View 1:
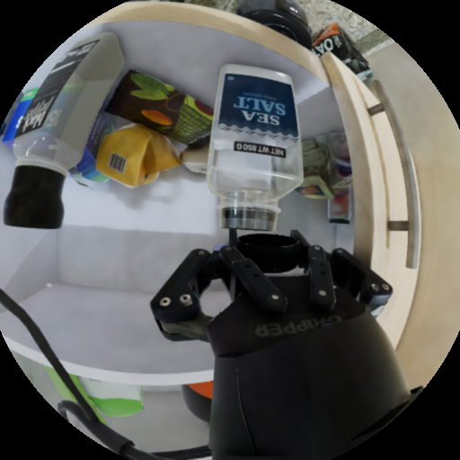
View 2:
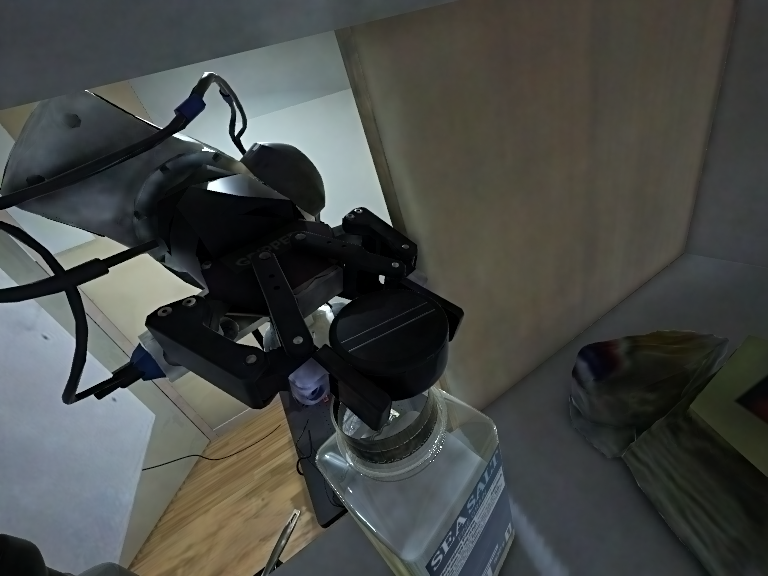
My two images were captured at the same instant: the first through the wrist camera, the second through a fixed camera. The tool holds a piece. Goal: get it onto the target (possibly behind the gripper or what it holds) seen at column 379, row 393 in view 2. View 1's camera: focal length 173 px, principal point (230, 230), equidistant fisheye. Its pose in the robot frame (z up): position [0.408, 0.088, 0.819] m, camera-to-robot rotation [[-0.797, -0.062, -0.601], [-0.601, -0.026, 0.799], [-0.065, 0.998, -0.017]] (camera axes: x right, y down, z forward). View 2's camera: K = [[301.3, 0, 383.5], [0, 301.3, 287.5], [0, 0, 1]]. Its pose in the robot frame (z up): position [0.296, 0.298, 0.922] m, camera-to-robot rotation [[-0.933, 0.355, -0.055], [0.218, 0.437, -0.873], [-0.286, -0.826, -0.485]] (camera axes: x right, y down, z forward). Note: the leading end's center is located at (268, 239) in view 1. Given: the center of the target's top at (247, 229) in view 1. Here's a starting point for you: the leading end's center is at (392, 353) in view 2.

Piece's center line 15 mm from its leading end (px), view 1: (267, 256)
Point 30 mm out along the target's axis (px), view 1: (245, 263)
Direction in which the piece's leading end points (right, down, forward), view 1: [0.01, -0.99, -0.16]
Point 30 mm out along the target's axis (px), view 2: (358, 345)
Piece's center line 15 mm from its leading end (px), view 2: (388, 331)
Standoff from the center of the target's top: 7.2 mm
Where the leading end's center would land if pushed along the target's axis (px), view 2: (395, 363)
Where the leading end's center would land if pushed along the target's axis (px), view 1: (268, 230)

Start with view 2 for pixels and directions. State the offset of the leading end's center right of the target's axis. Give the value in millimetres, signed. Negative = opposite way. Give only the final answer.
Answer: +12.6

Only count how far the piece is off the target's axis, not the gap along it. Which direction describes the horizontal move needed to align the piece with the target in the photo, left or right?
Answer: Left

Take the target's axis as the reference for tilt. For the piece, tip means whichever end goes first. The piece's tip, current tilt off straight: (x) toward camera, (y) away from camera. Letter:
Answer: y

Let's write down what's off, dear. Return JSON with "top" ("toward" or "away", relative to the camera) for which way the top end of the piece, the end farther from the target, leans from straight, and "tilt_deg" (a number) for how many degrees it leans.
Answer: {"top": "toward", "tilt_deg": 7}

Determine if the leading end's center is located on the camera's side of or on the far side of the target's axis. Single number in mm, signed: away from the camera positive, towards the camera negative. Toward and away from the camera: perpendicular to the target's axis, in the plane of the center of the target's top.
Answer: +13.3

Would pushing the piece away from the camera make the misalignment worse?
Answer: Yes

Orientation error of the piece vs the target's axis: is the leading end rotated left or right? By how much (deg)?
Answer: 8° left

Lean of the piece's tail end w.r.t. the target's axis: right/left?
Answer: Right
